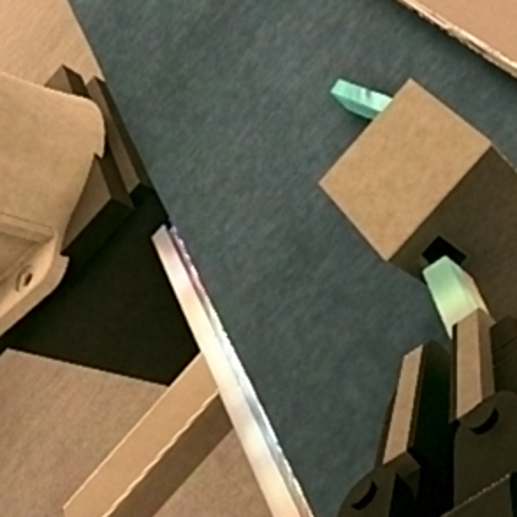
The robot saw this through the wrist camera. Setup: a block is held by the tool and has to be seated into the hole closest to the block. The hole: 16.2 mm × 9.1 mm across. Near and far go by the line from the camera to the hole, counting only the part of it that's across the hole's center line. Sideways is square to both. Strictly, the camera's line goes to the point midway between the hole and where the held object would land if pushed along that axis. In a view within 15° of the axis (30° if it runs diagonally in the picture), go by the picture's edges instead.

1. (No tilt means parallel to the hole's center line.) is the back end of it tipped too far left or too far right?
left
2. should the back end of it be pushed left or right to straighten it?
right
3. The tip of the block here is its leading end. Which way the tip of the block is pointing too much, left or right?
It points too much to the right.
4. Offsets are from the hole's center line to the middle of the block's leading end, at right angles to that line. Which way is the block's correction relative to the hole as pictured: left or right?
Right
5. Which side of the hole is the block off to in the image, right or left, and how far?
Left, 1.7 mm
